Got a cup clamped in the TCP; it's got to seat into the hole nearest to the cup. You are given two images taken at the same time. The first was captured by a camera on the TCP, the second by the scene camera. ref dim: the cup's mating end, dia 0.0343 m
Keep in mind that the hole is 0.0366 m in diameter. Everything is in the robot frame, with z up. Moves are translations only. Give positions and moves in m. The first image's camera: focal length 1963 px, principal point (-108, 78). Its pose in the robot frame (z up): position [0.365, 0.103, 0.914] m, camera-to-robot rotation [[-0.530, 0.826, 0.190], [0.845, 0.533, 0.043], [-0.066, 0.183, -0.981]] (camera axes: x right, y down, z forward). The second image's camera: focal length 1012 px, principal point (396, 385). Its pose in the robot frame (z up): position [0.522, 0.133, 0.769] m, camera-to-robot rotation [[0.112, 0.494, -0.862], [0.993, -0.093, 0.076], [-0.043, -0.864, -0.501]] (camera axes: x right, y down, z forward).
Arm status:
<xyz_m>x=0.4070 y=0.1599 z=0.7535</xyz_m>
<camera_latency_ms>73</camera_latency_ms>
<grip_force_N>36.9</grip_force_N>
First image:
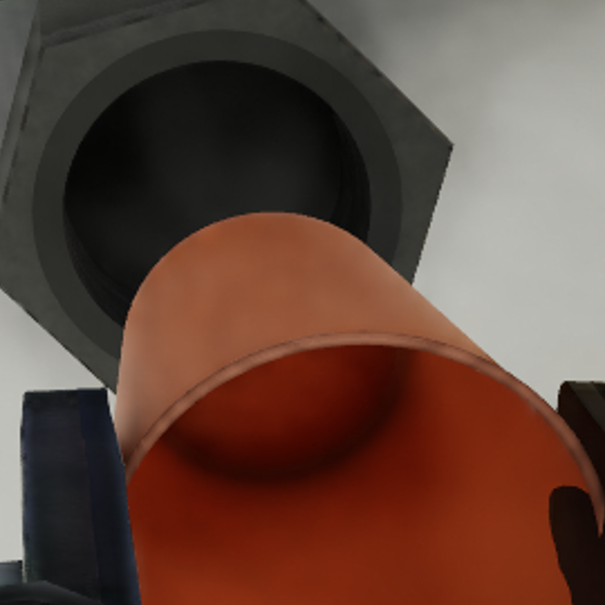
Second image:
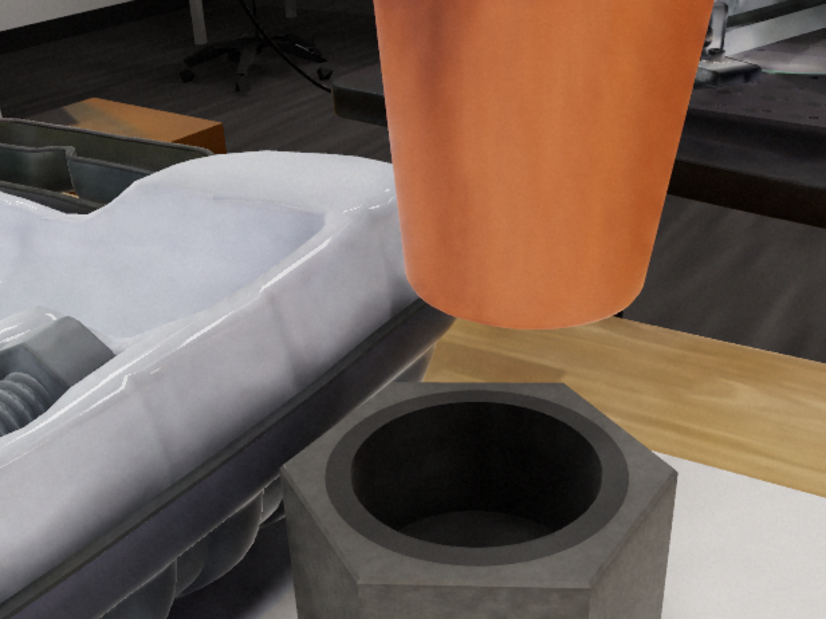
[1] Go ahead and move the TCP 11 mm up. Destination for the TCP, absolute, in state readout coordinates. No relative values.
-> x=0.4070 y=0.1599 z=0.7645
